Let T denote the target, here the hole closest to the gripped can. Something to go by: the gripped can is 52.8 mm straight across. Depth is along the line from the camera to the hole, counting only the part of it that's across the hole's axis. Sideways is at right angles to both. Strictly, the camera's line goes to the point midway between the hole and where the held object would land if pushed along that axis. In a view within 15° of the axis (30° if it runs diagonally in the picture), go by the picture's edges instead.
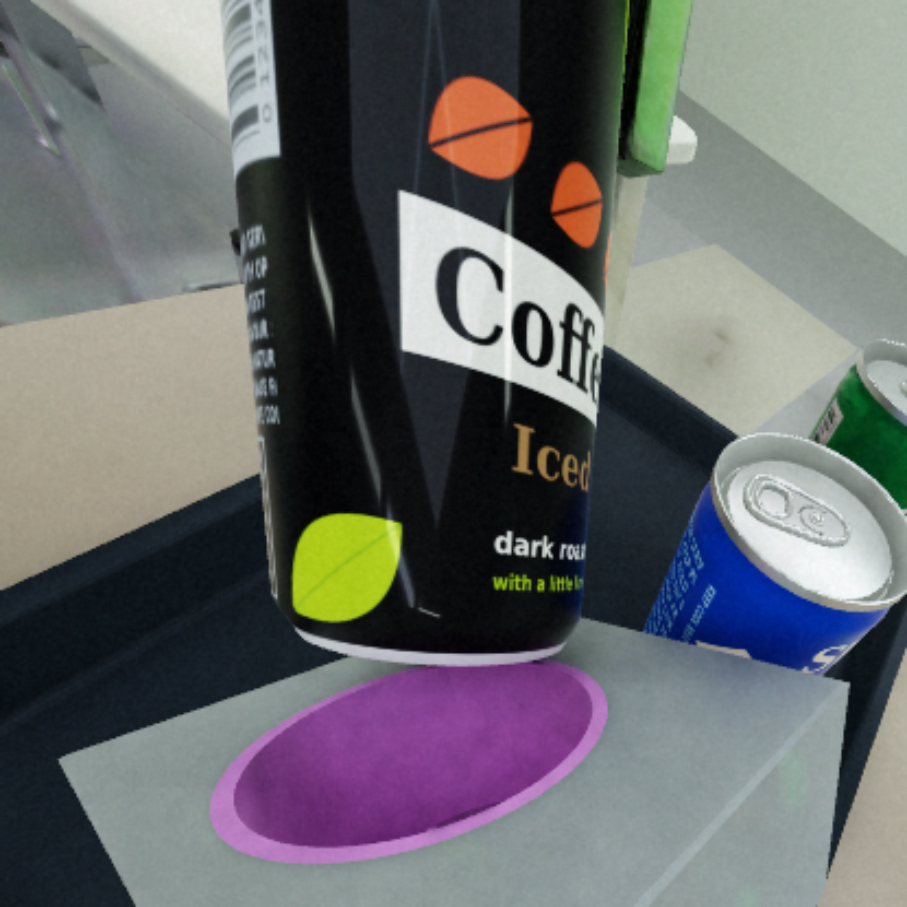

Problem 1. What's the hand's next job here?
Tilt the gripped can's rear end 16° left and 6° towards the camera, pivoting on its leading end. Shift the gripped can 6.7 mm left and 20.4 mm towards the camera. Then guide it straight in.
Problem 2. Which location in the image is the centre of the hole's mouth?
x=433, y=729
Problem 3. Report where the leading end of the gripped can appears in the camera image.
x=444, y=637
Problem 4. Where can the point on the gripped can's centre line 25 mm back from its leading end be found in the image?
x=445, y=507
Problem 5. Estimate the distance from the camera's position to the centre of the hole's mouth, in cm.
10.0 cm
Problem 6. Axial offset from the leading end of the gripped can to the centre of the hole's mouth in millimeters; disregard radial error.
8.6 mm
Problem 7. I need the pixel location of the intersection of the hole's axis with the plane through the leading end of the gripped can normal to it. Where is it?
x=417, y=685
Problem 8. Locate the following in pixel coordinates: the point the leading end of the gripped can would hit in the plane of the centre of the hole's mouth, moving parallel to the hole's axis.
x=456, y=675
